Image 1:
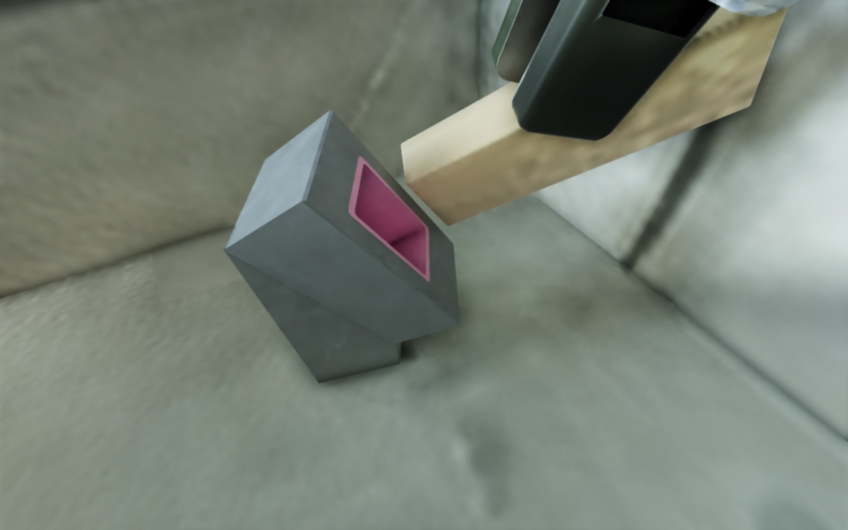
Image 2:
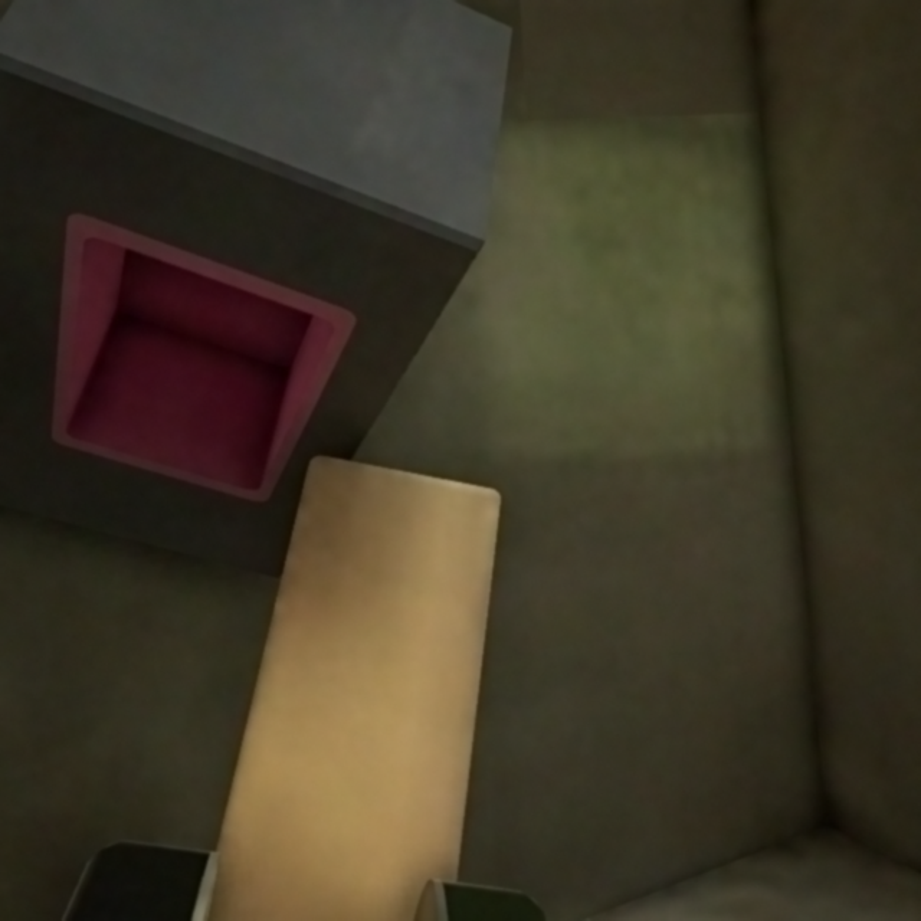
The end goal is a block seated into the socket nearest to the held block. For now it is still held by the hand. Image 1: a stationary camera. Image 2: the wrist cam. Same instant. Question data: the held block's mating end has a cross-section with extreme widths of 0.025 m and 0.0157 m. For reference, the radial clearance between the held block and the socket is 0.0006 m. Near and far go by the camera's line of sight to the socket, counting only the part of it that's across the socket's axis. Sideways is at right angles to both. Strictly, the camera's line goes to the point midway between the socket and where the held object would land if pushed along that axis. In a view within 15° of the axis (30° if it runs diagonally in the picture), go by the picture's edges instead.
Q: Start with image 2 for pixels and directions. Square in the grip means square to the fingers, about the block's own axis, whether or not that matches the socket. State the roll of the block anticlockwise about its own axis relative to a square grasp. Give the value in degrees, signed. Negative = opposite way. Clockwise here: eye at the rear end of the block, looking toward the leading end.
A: 1.4
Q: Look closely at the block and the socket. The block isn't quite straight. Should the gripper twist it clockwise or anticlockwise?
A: clockwise
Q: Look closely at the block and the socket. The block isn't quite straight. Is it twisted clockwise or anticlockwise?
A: anticlockwise
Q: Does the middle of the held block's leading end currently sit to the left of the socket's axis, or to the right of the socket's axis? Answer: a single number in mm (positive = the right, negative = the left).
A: 18.8
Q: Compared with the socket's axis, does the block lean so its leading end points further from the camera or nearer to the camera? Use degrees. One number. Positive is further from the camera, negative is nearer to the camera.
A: -2.4
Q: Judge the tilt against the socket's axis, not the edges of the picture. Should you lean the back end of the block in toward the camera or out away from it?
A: toward
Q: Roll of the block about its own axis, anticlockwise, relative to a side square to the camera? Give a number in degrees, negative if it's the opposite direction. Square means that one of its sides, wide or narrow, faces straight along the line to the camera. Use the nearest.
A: -3.9
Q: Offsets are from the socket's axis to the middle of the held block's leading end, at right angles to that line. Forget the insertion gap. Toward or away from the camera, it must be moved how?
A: Toward the camera
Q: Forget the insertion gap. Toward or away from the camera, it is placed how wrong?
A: Too far away from the camera
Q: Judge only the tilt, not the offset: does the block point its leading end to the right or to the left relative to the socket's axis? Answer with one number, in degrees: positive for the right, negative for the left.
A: -1.0
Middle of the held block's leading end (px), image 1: [425, 188]
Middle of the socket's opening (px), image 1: [396, 221]
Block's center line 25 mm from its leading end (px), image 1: [506, 147]
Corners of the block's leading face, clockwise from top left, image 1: [398, 142], [440, 190], [448, 228], [404, 184]
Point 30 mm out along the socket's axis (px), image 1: [515, 162]
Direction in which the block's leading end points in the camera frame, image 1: [-0.86, 0.34, 0.39]
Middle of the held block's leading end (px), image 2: [388, 533]
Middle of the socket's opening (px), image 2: [186, 385]
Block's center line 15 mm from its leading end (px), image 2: [362, 698]
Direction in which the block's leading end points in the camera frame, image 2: [0.10, -0.86, 0.51]
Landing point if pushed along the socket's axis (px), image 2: [392, 511]
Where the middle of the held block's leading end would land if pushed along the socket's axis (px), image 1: [418, 191]
